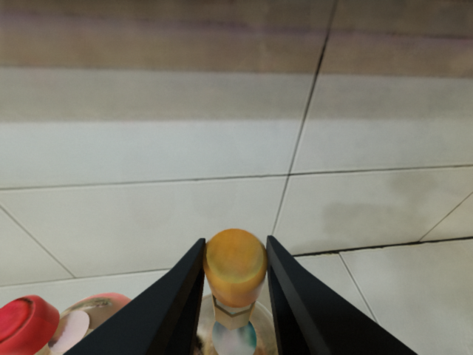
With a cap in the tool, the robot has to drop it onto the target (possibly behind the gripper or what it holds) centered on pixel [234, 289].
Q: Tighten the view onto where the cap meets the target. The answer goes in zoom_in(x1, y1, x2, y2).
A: zoom_in(170, 235, 290, 355)
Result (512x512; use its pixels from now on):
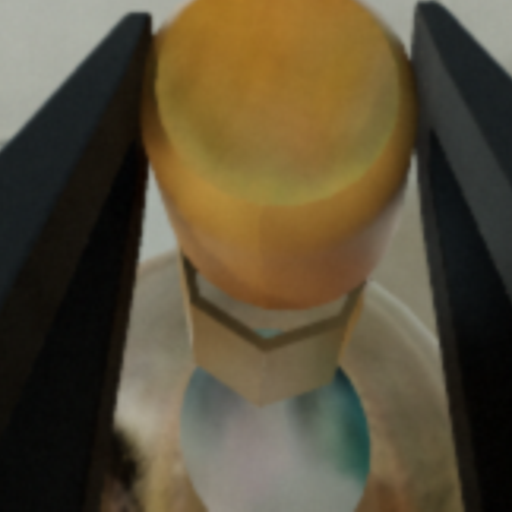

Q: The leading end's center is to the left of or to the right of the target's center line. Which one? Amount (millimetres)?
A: 0.0 mm

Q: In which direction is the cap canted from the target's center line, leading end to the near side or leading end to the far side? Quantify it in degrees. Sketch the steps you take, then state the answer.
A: Leading end at (283, 173)
20 mm back along its center line: (288, 110)
If it were straight, that would be at (290, 102)
The difference has a component of 8.3 px to the near side
At about 7.66 px/mm, that's 8.3 / 7.66 = 1.1 mm
Its tail end leans asin(1.1 / 20) = 3° that way, so its leading end points to the far side
Final answer: far side, 3°

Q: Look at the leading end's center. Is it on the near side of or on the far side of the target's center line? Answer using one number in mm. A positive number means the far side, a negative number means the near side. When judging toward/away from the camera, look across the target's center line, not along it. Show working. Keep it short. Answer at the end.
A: Leading end at (283, 173), target at (277, 230)
Gap along the axis ≈ 3.3 mm
Pushed straight on, it lands at (282, 183)
Its miss has a component of 47.2 px to the far side
Scale that way ≈ 7.46 px/mm
Offset = 47.2 / 7.46 = 6.3 mm
Final answer: 6.3

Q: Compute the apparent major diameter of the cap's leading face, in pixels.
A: 253 px

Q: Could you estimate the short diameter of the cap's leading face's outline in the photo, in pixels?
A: 239 px

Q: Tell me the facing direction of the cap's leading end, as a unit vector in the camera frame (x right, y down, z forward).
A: [-0.03, 0.72, 0.69]

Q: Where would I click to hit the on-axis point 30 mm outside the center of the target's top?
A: (287, 125)

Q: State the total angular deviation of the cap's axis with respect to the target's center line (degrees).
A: 3°

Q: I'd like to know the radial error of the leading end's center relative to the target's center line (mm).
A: 6.3 mm
